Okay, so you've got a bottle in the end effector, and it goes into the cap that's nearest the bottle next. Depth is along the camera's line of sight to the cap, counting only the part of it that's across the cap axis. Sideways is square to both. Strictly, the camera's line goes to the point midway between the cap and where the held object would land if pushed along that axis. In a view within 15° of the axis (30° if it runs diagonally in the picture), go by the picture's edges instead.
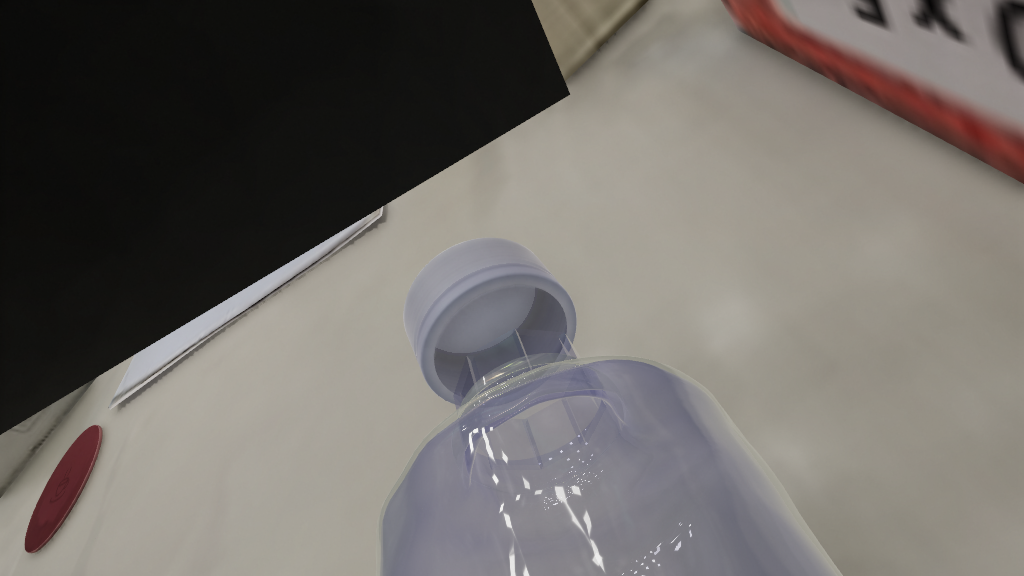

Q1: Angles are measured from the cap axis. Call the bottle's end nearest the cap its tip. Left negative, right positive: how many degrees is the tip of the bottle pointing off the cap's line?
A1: 9°
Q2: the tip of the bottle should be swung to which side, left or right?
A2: left
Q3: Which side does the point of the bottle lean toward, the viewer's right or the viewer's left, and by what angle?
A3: The viewer's right, 9°
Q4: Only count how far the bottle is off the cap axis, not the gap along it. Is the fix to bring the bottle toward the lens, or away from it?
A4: Toward the lens, 7.0 mm.
